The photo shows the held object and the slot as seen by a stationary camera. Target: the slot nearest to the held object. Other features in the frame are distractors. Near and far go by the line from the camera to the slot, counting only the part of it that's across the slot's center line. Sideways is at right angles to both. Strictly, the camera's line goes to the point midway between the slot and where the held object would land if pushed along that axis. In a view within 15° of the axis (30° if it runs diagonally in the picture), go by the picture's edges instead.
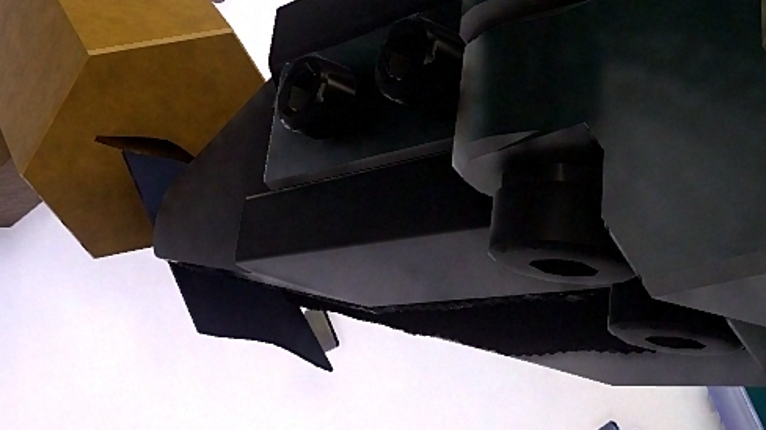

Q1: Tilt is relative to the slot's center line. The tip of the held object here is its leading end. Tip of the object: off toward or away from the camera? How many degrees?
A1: Away, 5.3°
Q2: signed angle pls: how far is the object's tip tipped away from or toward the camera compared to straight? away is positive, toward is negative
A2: +5.3°
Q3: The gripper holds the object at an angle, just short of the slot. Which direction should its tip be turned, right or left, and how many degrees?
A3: Left, 2.8 degrees
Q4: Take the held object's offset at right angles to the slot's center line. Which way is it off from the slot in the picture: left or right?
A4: Right
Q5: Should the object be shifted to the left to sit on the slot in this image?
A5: Yes
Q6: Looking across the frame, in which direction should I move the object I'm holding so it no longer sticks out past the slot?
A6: To the left.
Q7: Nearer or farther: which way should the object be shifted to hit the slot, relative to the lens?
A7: Nearer
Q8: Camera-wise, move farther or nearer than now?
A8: Nearer
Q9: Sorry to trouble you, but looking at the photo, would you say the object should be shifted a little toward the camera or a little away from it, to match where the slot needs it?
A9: toward
